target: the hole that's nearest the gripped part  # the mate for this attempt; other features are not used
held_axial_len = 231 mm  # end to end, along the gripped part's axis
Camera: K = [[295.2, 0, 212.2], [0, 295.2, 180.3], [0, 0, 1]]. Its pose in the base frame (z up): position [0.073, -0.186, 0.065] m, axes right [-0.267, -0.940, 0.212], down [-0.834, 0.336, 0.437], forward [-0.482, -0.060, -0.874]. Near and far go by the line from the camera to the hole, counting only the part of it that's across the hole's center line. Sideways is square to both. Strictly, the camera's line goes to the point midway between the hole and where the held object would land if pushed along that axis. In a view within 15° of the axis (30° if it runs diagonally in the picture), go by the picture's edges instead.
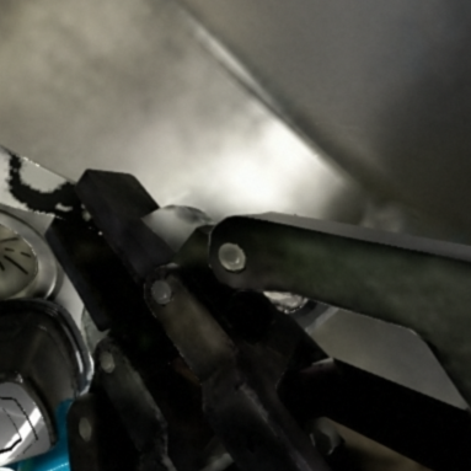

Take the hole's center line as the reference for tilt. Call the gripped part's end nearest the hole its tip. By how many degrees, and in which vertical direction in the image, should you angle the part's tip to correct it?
20.5° up
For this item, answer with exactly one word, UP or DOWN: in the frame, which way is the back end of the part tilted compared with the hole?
UP
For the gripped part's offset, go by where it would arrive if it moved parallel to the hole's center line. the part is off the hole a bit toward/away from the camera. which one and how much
toward, 2.9 mm
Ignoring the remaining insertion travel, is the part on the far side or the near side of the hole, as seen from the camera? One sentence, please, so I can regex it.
It is on the near side.
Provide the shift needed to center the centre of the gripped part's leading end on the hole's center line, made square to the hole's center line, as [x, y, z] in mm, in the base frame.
[-1.3, 2.5, -0.6]
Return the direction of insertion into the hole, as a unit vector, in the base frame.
[-0.73, -0.50, -0.47]
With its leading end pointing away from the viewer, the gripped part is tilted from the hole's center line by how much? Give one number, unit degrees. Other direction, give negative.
-9.9
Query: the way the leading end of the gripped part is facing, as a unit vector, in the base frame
[-0.82, -0.56, -0.09]
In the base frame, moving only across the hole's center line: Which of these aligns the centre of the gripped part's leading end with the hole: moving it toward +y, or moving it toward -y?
+y
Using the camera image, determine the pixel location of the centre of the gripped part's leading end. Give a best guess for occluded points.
(299, 300)
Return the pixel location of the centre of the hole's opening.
(302, 300)
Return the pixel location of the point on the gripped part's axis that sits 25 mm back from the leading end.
(269, 287)
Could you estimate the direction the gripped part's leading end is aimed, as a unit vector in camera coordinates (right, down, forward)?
[0.73, 0.46, 0.51]
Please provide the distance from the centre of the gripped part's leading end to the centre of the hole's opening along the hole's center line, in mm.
12.2
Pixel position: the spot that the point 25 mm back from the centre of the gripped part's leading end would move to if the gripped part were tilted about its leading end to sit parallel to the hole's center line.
(281, 304)
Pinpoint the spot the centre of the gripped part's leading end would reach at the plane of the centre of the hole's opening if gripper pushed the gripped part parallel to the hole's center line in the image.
(307, 298)
